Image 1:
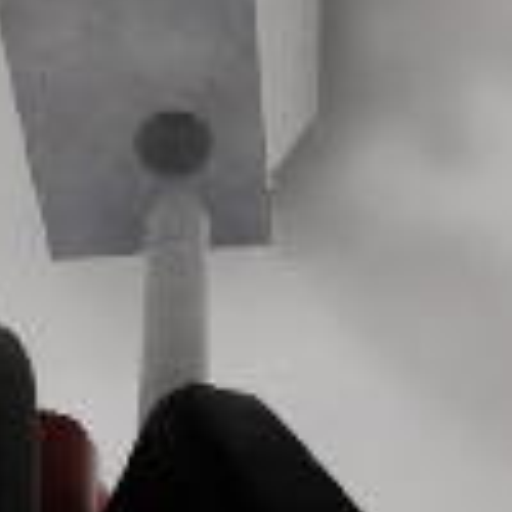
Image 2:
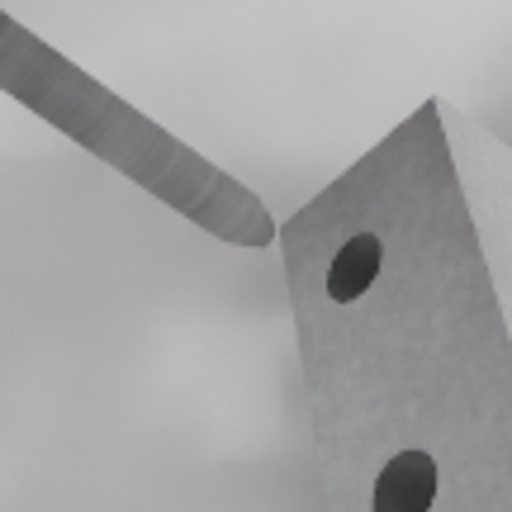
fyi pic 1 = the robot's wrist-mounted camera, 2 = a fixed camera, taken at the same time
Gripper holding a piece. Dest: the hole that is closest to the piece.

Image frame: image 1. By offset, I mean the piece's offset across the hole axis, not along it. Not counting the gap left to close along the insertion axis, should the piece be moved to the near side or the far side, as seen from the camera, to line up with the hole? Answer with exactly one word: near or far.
far
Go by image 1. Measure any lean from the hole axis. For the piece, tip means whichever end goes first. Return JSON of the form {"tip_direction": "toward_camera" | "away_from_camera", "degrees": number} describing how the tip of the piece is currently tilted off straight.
{"tip_direction": "toward_camera", "degrees": 5}
